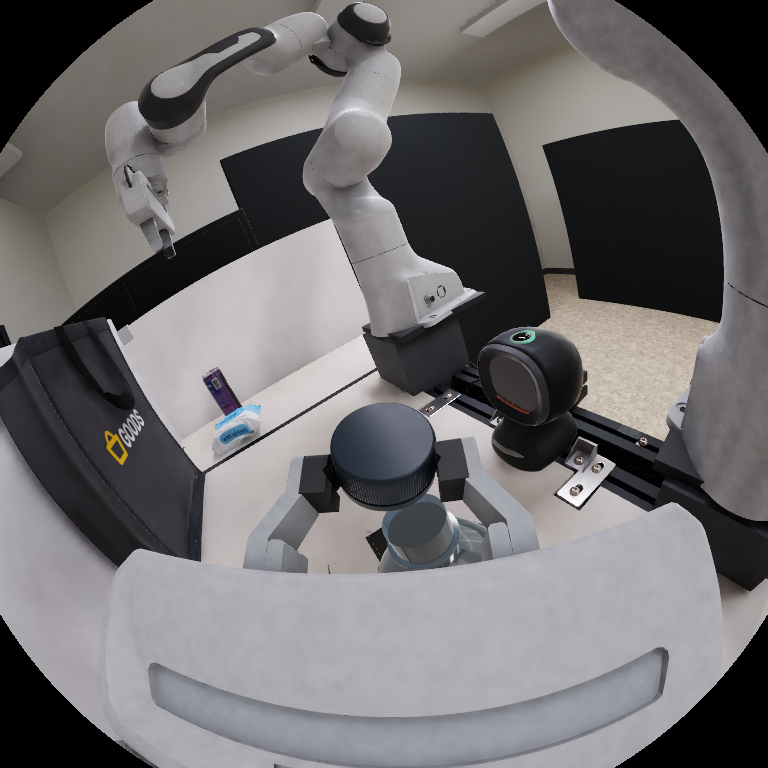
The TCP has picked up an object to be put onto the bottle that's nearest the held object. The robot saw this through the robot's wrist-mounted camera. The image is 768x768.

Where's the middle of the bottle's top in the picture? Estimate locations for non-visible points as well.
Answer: [413, 519]
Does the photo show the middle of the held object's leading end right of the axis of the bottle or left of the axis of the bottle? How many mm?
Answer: 0.0 mm
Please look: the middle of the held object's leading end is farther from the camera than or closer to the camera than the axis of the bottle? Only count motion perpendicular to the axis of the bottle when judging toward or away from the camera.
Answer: Closer
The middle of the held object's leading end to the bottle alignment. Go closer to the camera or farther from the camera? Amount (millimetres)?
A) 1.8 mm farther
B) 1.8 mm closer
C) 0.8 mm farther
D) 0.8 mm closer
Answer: A
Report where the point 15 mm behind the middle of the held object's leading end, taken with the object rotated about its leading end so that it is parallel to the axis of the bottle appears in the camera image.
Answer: [372, 441]
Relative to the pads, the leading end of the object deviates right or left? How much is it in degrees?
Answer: Left, 4°
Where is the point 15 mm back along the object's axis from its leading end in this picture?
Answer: [383, 444]
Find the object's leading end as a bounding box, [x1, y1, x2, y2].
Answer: [338, 432, 435, 511]
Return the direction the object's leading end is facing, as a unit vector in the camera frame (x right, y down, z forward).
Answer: [0.09, 0.78, 0.62]
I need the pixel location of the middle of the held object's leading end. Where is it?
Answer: [386, 468]
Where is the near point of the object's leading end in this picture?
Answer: [404, 507]
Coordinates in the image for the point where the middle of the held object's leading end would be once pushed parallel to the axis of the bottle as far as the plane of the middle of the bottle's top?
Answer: [414, 521]
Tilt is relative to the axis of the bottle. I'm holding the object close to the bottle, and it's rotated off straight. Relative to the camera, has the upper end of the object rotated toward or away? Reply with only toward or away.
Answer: toward
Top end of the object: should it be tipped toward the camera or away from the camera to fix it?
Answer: away
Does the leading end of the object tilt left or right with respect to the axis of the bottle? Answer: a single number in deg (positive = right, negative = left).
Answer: -11
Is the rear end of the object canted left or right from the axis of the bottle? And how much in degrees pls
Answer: Right, 11°
